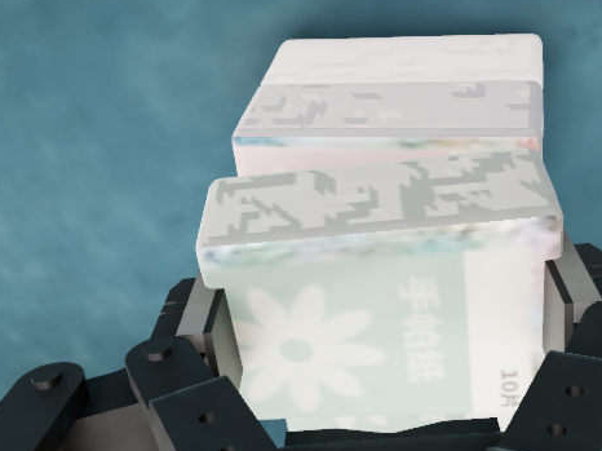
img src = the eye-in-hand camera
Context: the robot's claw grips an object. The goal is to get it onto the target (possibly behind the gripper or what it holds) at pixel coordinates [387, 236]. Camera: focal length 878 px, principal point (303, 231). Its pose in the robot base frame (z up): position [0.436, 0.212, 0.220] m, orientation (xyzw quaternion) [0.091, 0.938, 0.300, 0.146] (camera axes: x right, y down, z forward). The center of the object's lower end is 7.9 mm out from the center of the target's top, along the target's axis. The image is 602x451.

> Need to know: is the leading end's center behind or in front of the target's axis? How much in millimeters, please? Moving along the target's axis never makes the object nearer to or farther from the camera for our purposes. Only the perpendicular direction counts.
0 mm
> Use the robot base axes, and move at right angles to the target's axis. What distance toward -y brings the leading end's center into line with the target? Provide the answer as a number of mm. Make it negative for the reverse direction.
0
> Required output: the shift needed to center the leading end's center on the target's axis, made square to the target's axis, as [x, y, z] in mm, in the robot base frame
[-0.1, 0.0, 0.0]
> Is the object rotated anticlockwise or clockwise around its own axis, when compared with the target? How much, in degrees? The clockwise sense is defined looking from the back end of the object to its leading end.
0°
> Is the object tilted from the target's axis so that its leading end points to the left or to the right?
Left
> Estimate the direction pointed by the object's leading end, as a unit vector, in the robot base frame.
[0.19, -0.02, -0.98]
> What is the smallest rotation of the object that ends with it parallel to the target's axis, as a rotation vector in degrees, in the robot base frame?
[1, 11, 0]
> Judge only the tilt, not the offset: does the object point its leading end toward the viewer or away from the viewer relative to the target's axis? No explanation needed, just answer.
Away
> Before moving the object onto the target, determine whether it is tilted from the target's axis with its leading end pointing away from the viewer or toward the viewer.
Away
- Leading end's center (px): (382, 257)
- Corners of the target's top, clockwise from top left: (229, 138), (542, 138), (536, 328), (264, 313)
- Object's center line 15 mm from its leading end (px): (385, 298)
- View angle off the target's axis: 38°
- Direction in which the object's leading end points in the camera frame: [0.03, -0.58, 0.82]
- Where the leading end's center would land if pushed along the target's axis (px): (387, 236)
